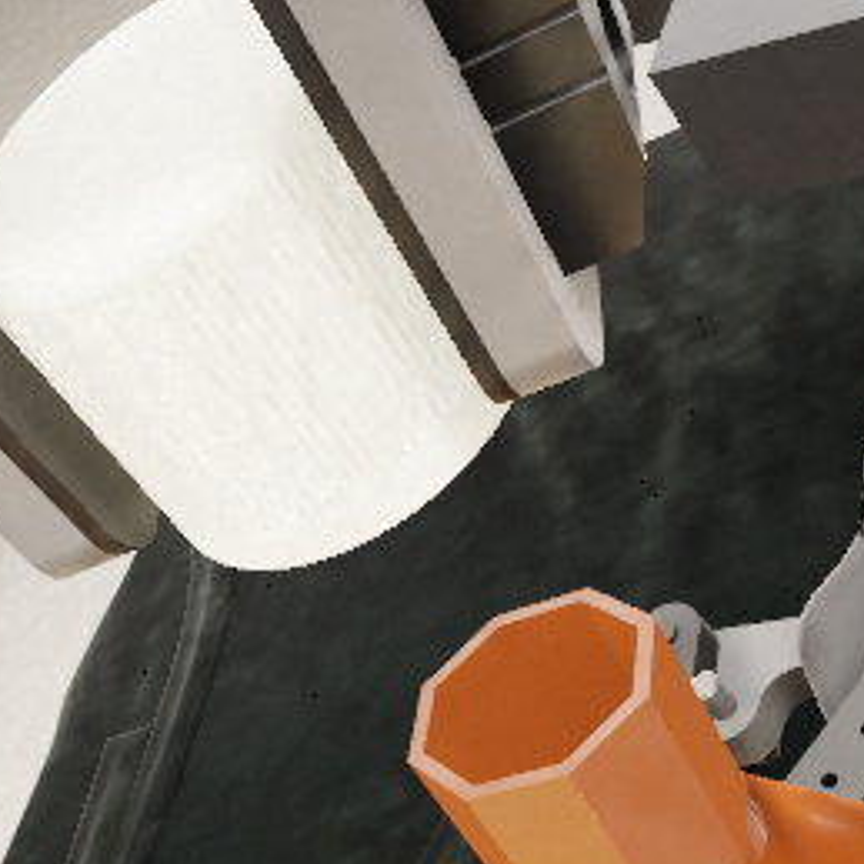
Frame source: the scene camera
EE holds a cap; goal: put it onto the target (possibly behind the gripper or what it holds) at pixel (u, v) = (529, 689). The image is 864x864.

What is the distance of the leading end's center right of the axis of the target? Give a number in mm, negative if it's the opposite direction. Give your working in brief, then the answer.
Leading end at (345, 409), target at (529, 689)
Gap along the axis ≈ 30.2 mm
Pushed straight on, it lands at (527, 691)
Its miss has a component of 3.1 px left
Scale that way ≈ 12.18 px/mm
Offset = 3.1 / 12.18 = 0.3 mm
Answer: -0.3

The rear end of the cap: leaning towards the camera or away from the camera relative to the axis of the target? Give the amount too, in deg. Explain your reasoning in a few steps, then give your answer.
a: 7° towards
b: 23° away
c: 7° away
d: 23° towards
If it were straight, the cap would be seen about 64° from end-on
It's seen about 57° from end-on
Its rear end leans 64 - 57 = 7° towards the camera, so its leading end points away from the camera
Answer: a
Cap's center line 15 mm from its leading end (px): (230, 248)
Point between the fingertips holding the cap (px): (274, 325)
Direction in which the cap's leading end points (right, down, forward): [0.49, 0.50, 0.71]
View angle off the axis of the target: 53°
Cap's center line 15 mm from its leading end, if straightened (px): (231, 232)
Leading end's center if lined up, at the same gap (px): (347, 406)
